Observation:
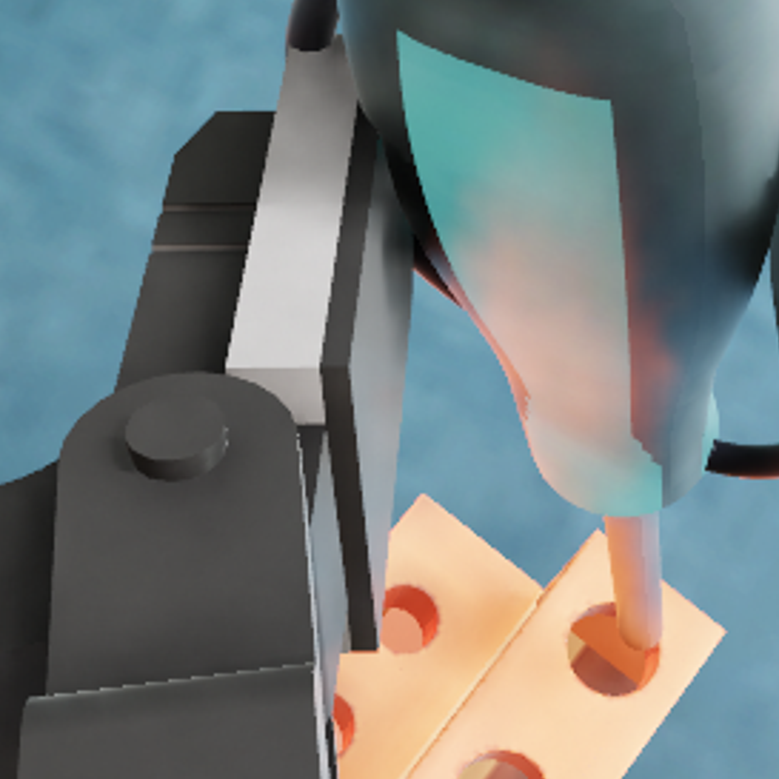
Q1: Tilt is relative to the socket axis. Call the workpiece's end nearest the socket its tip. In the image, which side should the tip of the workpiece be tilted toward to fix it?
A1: Left
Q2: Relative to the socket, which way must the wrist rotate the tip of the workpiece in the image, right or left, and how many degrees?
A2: Left, 15 degrees
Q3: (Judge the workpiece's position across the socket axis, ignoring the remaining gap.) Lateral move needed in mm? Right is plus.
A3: -3.3 mm
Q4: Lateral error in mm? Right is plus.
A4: 3.3 mm
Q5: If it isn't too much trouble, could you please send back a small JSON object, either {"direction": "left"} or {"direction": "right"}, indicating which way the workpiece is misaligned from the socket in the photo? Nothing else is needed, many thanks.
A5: {"direction": "right"}
